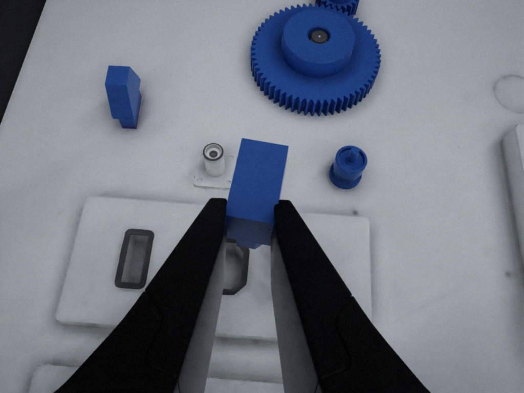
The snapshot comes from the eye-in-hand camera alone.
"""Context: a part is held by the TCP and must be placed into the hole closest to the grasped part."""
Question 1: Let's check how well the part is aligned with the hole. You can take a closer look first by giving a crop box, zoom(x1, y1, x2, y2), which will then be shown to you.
zoom(180, 140, 390, 350)
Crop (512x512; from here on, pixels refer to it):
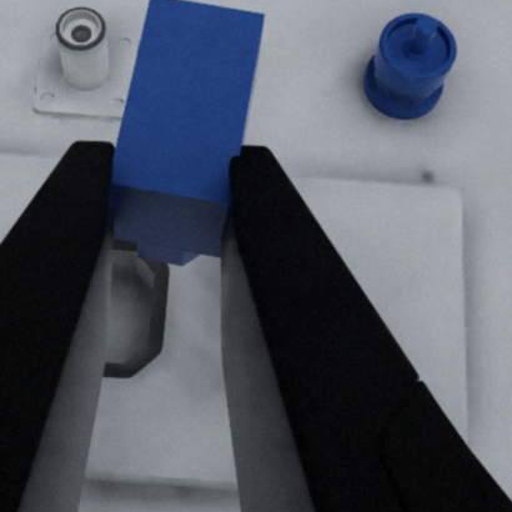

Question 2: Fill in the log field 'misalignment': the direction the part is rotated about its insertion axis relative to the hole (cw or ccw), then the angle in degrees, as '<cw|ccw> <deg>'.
cw 7.6

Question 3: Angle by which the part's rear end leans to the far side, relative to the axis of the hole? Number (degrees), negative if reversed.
-1.1

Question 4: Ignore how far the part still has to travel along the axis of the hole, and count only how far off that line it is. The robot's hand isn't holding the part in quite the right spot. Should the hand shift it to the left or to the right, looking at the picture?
It should shift it to the left.

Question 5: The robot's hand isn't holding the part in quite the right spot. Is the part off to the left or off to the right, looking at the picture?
It's off to the right.

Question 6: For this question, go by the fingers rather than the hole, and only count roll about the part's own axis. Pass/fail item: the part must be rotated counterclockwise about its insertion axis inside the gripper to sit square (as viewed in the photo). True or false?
True

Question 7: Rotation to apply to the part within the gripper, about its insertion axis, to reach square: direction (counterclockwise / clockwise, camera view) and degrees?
counterclockwise, 9.8°
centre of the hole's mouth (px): (120,304)
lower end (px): (185,194)
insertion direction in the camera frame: [-0.03, 0.42, 0.91]
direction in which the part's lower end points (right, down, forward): [-0.03, 0.40, 0.92]
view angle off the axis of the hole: 16.5°
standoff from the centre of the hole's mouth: 46.9 mm
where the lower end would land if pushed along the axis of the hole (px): (181,305)
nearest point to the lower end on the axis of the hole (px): (106,193)
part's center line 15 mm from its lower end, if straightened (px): (187,142)
